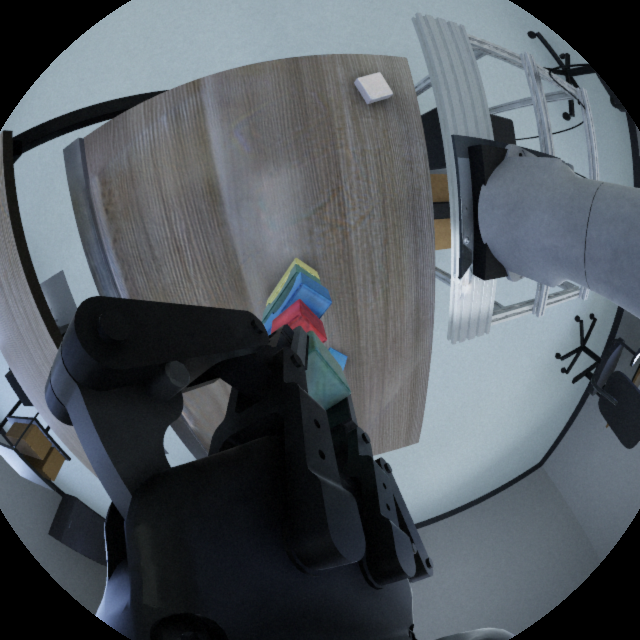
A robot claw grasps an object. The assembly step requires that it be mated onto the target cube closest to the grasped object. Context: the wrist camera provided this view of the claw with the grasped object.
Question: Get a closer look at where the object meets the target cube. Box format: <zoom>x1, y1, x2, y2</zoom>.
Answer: <zoom>220, 270, 390, 440</zoom>
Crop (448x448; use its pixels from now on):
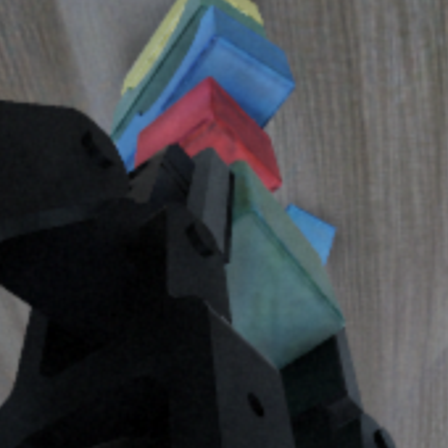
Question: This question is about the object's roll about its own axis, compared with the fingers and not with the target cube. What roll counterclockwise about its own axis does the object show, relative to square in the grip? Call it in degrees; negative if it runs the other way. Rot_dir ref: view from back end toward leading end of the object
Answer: -1
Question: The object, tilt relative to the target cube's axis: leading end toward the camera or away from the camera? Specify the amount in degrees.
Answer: Away, 11 deg
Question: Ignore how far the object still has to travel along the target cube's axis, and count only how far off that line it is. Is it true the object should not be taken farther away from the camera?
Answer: No
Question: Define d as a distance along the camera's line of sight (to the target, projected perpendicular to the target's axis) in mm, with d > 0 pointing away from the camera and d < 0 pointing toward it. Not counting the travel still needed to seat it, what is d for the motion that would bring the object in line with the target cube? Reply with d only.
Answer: 8
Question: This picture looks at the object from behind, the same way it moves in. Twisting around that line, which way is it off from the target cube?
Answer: Clockwise.
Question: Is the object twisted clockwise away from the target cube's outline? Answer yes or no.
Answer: Yes
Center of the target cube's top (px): [208, 185]
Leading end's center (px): [224, 248]
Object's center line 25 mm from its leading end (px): [231, 308]
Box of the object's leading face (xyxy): [122, 152, 322, 333]
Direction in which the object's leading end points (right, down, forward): [-0.10, -0.26, 0.96]
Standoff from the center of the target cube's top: 41 mm
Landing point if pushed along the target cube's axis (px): [213, 157]
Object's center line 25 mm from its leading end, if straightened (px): [233, 329]
